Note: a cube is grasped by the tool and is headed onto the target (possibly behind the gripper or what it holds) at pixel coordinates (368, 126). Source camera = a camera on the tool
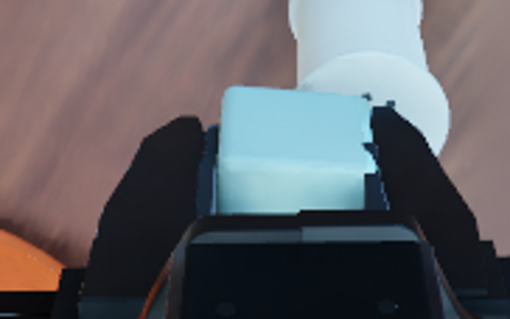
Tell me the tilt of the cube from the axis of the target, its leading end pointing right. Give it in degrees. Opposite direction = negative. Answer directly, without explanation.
-1
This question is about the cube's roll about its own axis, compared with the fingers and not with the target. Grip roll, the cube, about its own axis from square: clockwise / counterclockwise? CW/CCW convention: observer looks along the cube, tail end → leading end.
clockwise
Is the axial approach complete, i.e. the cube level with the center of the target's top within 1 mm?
no
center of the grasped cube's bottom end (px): (290, 148)
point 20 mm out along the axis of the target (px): (375, 190)
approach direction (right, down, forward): [-0.04, -0.50, 0.87]
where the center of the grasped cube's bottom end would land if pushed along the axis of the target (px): (290, 127)
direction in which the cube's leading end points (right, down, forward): [-0.06, -0.49, 0.87]
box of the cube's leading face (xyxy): [214, 80, 370, 210]
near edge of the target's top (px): (365, 53)
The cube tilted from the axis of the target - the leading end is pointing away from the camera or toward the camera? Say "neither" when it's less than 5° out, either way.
neither
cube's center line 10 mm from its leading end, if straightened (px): (290, 180)
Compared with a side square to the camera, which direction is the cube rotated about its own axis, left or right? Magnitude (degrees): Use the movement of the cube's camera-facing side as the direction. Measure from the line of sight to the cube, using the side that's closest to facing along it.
7° right
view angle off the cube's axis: 32°
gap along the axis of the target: 6.7 mm
